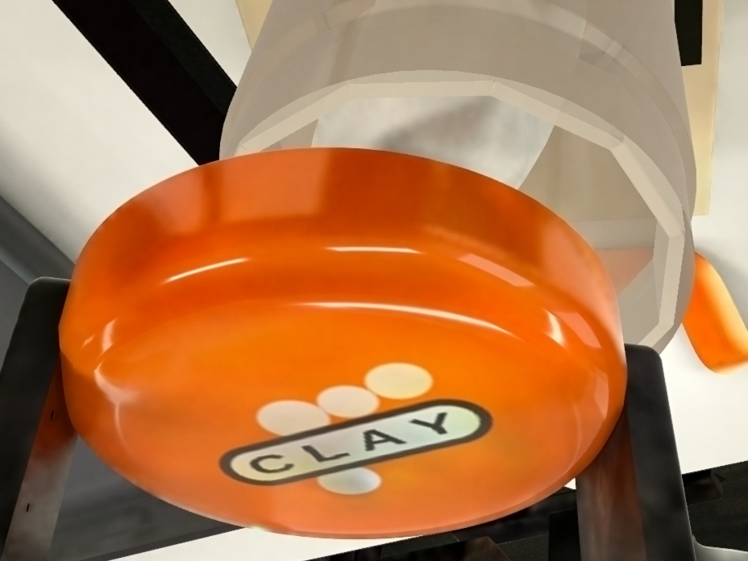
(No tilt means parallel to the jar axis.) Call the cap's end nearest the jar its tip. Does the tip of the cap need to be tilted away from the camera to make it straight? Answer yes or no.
yes
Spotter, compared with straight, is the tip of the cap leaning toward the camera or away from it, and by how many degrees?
Toward the camera, 6°
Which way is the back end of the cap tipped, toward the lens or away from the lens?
Away from the lens
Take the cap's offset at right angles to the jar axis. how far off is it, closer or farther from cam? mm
farther, 6 mm
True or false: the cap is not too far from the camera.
False
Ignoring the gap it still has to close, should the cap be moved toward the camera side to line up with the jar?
Yes
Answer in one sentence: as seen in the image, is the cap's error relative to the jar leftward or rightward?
Its error is leftward.
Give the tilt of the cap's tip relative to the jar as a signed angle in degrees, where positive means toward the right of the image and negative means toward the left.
-7°
